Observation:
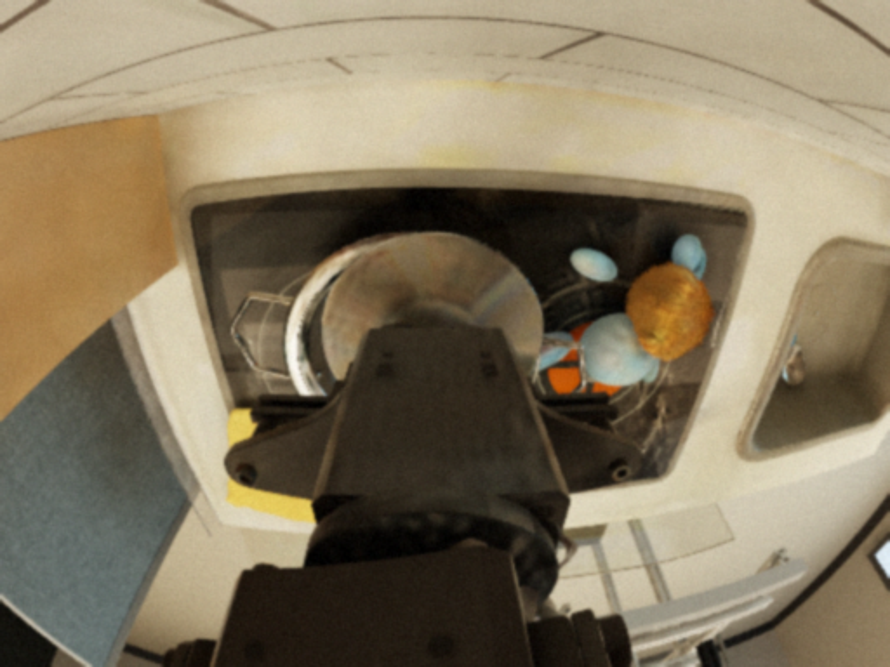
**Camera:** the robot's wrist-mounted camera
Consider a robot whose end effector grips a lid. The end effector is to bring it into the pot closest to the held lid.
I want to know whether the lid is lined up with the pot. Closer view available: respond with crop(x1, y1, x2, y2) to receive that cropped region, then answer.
crop(190, 100, 710, 620)
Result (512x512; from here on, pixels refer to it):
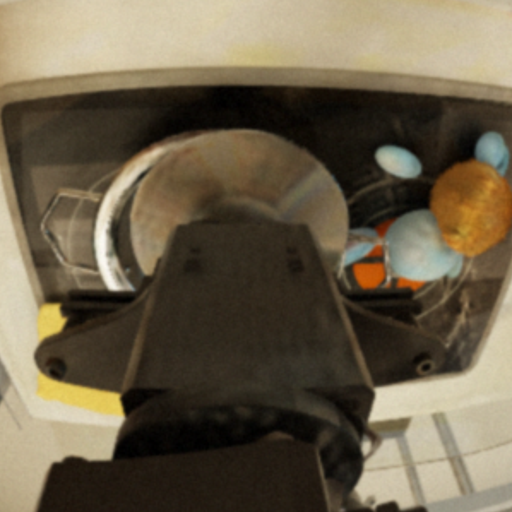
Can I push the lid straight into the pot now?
Not yet. Move the lid 0.008 m left and 0.012 m to the far side. Then guide it straight in.
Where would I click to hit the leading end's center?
x=238, y=237
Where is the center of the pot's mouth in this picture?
x=217, y=258
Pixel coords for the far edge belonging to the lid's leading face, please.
x=235, y=320
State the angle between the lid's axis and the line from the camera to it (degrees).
31
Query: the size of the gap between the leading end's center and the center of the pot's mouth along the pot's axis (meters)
0.003
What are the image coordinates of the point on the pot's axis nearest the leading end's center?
x=217, y=263
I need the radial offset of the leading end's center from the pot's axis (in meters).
0.014
